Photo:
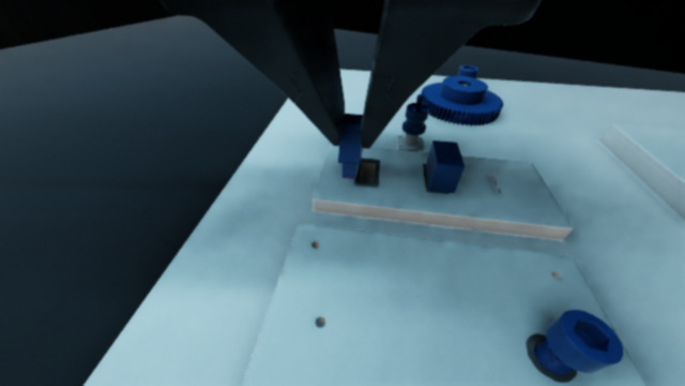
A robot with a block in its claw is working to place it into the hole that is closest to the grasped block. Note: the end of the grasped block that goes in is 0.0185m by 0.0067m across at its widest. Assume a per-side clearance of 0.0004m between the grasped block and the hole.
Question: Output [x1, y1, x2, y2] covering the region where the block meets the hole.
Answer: [300, 80, 430, 210]
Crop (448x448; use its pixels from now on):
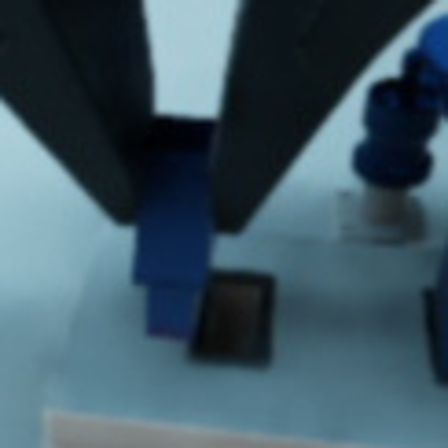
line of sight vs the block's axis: 53°
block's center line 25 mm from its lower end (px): x=183, y=140
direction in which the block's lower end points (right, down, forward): [0.00, 0.74, 0.67]
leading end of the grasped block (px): x=178, y=299
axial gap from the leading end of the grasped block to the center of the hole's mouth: 6.6 mm
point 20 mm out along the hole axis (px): x=245, y=201
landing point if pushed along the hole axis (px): x=177, y=335

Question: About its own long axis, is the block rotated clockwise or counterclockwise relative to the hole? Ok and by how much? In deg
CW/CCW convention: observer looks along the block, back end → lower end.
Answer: clockwise, 2°

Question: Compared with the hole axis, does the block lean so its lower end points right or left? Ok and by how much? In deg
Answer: right, 1°
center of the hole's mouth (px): x=233, y=315

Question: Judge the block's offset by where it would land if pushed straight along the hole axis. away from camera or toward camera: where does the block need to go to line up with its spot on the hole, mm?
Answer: away from camera, 5.8 mm
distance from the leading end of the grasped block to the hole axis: 10.2 mm
